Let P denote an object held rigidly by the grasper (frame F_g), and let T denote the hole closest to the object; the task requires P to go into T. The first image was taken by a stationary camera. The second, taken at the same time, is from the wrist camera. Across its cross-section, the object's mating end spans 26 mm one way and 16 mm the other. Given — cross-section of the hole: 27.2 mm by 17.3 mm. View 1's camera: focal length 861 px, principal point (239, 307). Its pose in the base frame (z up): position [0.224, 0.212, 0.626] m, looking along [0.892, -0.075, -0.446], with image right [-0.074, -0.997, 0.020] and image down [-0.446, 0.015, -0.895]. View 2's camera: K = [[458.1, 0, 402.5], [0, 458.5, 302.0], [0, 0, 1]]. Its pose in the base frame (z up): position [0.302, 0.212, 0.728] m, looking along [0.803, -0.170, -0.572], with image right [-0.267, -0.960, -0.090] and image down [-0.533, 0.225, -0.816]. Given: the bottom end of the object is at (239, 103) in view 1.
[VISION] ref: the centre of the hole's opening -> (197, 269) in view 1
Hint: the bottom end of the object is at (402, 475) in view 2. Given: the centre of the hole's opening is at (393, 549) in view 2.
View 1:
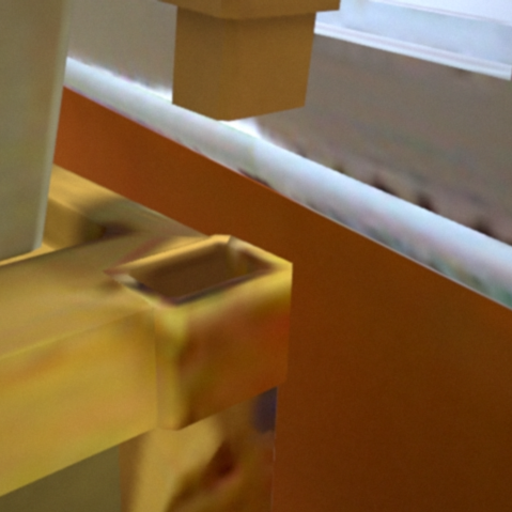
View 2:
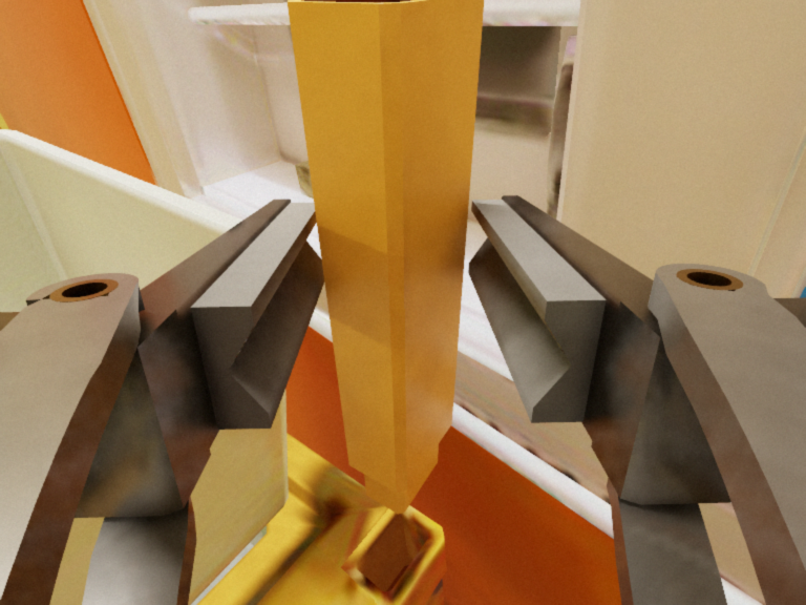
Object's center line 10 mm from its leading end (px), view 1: (244, 54)
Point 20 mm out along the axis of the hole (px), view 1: (197, 179)
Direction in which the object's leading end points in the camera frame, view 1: [-0.09, 0.88, 0.47]
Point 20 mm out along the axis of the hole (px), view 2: (387, 521)
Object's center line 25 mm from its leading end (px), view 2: (401, 429)
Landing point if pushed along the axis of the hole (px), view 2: (410, 526)
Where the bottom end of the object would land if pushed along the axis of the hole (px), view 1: (236, 256)
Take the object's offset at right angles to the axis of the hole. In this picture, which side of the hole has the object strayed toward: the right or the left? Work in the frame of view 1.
It has strayed toward the right.
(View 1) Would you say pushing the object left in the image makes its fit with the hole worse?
No
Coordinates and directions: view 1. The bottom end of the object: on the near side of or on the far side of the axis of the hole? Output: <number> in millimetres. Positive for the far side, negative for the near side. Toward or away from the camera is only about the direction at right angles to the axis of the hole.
7.1
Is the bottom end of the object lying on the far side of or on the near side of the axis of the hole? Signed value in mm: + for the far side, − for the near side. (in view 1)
7.1
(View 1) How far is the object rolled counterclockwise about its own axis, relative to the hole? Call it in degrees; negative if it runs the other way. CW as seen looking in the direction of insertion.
6
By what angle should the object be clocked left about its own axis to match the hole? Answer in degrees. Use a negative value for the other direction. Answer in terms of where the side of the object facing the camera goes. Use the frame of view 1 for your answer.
6
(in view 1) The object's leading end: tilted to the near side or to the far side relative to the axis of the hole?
Far side
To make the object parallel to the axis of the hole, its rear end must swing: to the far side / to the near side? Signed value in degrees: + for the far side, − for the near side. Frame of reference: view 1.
2
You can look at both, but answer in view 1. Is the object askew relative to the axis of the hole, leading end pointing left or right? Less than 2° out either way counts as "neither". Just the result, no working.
Left
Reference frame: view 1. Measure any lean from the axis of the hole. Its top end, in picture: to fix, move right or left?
left
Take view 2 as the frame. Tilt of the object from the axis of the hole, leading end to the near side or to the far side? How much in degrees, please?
2° to the far side
